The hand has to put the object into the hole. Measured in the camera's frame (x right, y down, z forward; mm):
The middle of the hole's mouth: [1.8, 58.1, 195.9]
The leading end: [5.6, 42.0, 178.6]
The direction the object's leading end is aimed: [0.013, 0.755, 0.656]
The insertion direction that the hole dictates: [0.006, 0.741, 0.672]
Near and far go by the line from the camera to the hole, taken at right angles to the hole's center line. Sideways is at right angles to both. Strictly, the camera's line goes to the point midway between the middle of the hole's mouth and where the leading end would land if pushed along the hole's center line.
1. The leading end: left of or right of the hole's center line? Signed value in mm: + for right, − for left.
4.0
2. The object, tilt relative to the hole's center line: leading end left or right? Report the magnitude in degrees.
0°
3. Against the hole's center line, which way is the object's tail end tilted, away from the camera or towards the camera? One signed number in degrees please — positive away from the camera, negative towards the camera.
1
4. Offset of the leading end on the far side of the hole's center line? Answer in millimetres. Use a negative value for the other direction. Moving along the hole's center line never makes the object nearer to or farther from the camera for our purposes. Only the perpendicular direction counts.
-1.9
